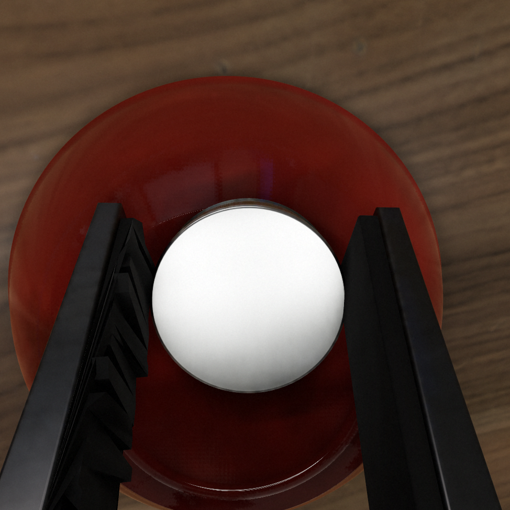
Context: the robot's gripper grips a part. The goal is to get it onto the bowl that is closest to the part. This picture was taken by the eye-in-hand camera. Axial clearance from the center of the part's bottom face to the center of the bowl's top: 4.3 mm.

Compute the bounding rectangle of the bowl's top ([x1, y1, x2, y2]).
[114, 265, 358, 485]
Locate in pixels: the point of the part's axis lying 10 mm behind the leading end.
(248, 300)
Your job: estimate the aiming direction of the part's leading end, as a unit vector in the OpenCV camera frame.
[-0.01, -0.23, 0.97]
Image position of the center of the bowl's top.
(239, 384)
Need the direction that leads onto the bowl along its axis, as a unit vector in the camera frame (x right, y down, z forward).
[-0.07, -0.25, 0.96]
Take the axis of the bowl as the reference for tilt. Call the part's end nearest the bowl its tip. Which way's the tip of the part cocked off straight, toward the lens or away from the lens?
Away
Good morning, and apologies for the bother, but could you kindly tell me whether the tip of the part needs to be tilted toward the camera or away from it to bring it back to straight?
Toward
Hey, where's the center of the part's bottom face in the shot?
(248, 286)
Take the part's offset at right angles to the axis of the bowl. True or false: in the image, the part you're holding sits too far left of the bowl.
False
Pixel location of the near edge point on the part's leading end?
(237, 198)
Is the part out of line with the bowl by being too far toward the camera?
Yes
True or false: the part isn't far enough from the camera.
True
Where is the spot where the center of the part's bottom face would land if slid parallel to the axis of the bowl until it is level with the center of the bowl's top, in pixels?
(247, 280)
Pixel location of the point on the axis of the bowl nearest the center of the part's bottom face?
(240, 394)
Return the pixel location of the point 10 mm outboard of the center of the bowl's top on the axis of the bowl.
(241, 408)
